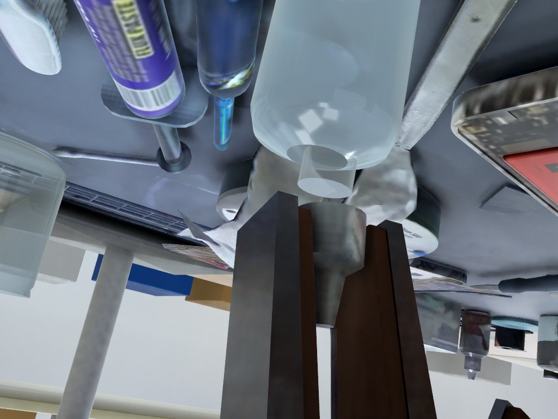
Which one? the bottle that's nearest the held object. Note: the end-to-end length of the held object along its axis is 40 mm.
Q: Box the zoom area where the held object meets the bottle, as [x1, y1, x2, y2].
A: [150, 79, 490, 419]
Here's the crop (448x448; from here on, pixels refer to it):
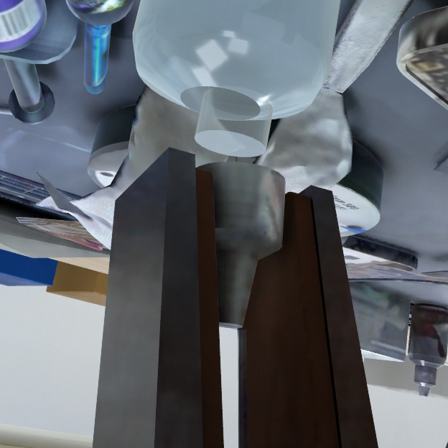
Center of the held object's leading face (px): (237, 179)
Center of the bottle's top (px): (230, 144)
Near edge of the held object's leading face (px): (240, 161)
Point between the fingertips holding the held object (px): (223, 201)
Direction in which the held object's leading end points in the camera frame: [0.11, -0.93, 0.35]
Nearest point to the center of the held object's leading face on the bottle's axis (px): (225, 168)
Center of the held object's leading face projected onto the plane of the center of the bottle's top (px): (241, 155)
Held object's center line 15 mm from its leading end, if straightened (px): (219, 287)

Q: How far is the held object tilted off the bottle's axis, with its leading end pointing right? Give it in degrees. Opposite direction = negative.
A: -5

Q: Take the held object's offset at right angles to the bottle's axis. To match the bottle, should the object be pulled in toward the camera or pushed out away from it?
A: Pulled in

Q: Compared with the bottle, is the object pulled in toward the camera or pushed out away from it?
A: Pushed out

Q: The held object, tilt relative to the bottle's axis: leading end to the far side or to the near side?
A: Far side

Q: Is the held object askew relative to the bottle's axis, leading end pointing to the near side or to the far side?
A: Far side
